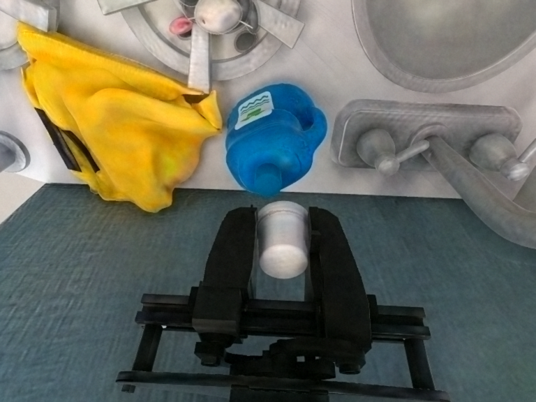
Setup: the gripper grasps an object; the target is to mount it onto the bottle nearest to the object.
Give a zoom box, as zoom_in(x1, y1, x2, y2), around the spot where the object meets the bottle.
zoom_in(210, 140, 370, 300)
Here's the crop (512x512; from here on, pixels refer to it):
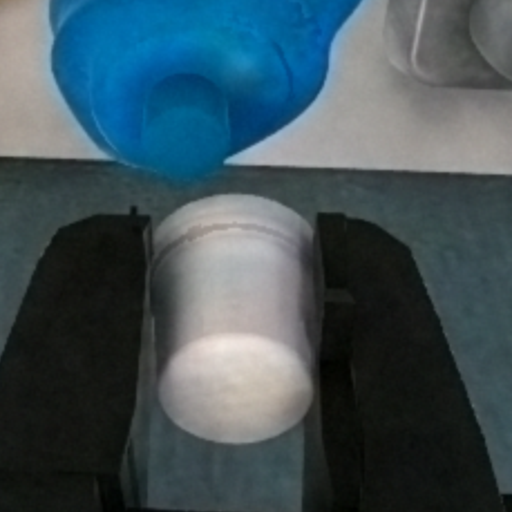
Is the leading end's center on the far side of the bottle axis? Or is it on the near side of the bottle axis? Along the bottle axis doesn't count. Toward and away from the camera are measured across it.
Near side
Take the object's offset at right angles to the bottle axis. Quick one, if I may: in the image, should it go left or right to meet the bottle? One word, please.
left
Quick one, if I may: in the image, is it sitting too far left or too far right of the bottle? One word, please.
right
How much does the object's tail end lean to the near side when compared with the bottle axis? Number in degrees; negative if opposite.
0
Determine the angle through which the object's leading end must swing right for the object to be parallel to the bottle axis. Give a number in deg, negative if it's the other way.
-2
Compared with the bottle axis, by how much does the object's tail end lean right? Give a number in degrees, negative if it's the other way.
-2
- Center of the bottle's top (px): (185, 146)
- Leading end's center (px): (234, 264)
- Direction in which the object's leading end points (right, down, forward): [0.03, -0.58, 0.81]
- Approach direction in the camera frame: [0.00, -0.58, 0.82]
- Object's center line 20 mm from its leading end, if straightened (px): (240, 369)
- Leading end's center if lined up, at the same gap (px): (184, 288)
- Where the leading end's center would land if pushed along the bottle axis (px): (226, 124)
